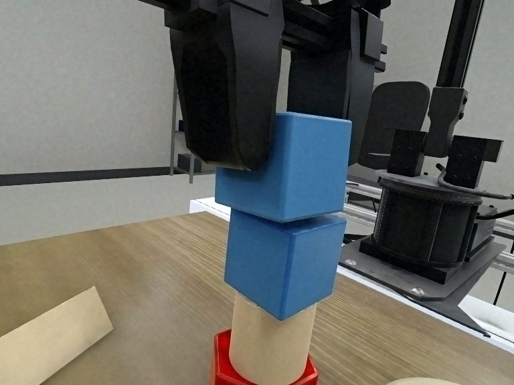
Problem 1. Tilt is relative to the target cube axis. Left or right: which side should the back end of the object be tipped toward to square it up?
Right
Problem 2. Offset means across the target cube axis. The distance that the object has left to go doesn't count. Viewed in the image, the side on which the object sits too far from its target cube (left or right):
Left
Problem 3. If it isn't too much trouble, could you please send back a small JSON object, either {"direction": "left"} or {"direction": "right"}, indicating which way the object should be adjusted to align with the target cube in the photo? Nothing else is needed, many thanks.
{"direction": "right"}
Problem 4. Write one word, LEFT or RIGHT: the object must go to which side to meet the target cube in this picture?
RIGHT
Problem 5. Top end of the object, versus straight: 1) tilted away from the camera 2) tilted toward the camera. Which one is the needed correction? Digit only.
2
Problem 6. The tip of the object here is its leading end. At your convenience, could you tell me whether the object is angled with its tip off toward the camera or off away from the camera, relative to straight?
Toward
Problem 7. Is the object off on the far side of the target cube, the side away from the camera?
No
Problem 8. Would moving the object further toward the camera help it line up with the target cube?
No
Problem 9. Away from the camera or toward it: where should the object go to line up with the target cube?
Away from it
